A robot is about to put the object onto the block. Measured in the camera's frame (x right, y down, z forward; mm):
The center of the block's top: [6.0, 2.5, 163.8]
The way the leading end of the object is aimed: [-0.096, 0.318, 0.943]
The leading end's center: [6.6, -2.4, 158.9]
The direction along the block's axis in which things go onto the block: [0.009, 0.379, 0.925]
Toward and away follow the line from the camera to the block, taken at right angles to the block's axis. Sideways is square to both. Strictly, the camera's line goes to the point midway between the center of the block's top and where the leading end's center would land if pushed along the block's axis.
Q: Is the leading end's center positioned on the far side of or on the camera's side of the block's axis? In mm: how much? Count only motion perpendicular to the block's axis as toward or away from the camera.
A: Far side, 2.8 mm

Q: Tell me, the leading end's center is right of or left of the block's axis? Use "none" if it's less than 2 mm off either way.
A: none

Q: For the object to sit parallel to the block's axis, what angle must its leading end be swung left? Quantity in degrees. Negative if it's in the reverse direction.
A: -6

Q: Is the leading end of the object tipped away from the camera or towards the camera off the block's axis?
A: Away
